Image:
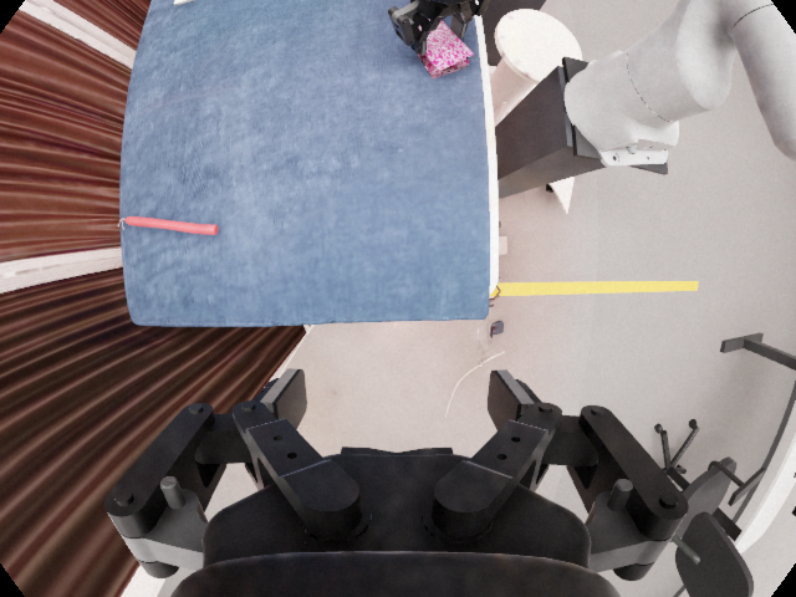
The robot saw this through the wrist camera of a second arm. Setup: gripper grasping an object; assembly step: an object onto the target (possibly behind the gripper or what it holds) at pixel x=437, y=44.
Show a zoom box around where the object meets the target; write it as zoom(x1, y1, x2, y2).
zoom(370, 0, 500, 130)
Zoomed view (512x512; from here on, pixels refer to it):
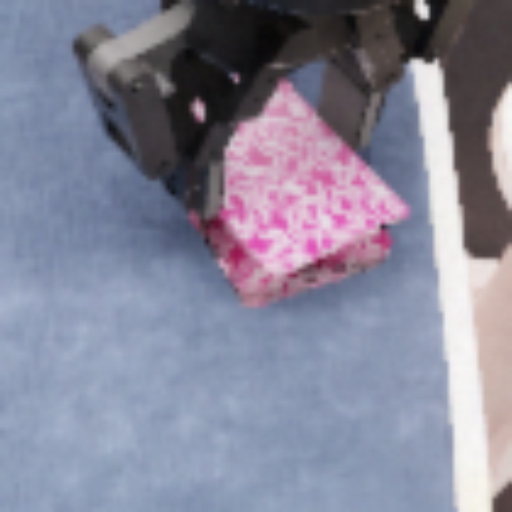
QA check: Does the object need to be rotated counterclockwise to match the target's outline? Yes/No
No
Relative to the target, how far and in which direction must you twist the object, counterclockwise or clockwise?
Twist it 10° clockwise.
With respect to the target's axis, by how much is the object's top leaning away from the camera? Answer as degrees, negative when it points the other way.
5
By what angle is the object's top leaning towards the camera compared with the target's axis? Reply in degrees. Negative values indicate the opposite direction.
-5
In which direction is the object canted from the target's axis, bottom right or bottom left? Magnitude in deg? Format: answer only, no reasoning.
6° right
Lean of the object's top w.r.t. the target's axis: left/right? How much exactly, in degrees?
6° left
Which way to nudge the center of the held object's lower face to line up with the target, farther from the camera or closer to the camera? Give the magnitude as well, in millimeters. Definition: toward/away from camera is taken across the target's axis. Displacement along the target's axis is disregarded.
Can't tell exactly from this view: probably between 4.0 mm closer and 7.0 mm farther. A closer look or another angle would help.
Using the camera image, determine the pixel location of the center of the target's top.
(268, 175)
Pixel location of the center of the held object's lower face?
(271, 168)
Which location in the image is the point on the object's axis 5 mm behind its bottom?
(271, 160)
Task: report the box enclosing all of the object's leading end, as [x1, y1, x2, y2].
[130, 70, 413, 280]
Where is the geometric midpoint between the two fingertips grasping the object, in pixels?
(270, 160)
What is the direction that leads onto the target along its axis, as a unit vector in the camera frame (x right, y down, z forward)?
[-0.02, -0.19, 0.98]
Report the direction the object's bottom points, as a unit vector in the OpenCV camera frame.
[0.06, -0.08, 0.99]
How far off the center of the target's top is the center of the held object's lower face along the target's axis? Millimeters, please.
Can't tell exactly from this far: about 0 to 51 mm. A closer look would settle it.
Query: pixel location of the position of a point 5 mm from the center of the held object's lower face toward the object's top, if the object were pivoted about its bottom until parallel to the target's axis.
(273, 161)
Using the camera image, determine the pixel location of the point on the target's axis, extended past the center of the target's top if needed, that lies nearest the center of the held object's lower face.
(271, 166)
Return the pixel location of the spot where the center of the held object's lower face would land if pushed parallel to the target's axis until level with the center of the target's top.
(268, 177)
